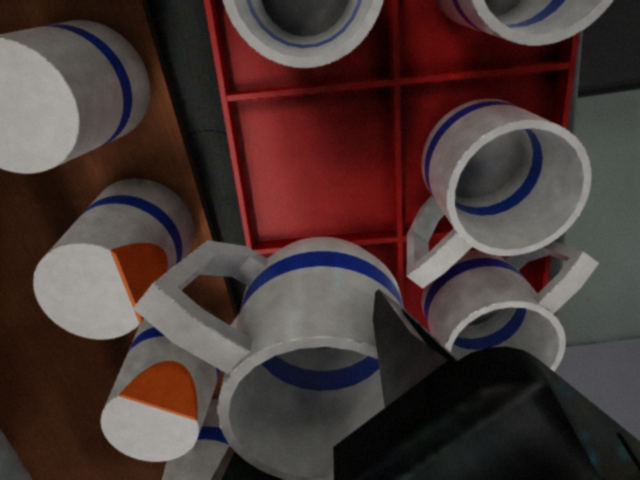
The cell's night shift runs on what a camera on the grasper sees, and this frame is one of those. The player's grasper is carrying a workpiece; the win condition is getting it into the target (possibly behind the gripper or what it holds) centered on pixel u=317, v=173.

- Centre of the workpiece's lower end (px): [322, 293]
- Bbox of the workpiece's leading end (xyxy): [256, 235, 388, 344]
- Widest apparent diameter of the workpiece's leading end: 132 px
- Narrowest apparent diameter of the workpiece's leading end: 109 px
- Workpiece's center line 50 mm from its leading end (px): [322, 396]
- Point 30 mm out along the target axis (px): [318, 195]
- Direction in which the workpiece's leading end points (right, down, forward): [0.00, -0.48, 0.88]
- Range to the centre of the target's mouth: 23.7 cm
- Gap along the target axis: 71 mm
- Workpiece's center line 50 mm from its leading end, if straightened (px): [326, 387]
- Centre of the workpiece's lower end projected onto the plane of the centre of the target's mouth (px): [319, 219]
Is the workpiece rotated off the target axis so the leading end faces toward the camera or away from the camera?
Toward
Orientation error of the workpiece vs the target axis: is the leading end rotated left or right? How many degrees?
Right, 1°
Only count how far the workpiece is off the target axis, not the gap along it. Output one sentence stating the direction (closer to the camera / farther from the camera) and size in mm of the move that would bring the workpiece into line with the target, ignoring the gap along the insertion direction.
Move it 24 mm closer to the camera.
